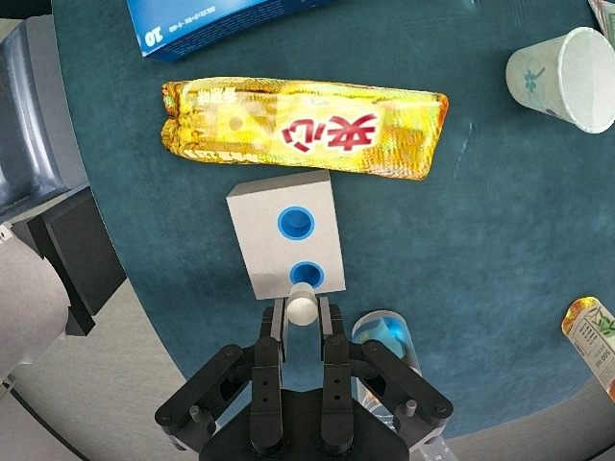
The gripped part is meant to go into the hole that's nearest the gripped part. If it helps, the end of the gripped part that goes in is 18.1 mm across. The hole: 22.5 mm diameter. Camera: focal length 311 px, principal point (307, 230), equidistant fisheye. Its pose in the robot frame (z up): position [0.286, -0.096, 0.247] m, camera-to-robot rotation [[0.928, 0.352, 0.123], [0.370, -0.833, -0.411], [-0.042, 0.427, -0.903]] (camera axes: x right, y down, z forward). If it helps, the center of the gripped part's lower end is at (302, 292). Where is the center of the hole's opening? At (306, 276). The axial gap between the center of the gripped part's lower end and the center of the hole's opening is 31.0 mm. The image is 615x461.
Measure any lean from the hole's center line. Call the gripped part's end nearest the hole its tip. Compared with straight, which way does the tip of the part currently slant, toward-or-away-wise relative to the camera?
Away from the camera
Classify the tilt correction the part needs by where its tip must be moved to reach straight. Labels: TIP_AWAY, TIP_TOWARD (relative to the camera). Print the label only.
TIP_TOWARD
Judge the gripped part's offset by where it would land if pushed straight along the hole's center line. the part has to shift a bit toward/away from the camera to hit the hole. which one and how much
away, 6.5 mm
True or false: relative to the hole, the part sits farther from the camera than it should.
False
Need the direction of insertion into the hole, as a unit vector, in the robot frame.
[0.00, 0.00, -1.00]
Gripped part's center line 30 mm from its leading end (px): (302, 312)
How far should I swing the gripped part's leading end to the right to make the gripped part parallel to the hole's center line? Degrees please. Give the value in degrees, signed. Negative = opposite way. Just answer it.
2
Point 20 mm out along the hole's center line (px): (305, 290)
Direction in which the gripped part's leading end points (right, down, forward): [-0.01, -0.25, 0.97]
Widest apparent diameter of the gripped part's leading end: 23 px
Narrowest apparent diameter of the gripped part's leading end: 20 px
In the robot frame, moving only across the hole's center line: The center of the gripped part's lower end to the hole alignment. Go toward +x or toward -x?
+x
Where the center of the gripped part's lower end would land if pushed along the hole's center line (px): (304, 269)
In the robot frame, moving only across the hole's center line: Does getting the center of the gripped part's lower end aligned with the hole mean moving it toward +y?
No
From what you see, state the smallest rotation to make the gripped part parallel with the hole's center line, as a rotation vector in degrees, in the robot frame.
[11, 1, 0]
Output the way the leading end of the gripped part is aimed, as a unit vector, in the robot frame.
[0.02, -0.19, -0.98]
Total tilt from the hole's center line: 11°
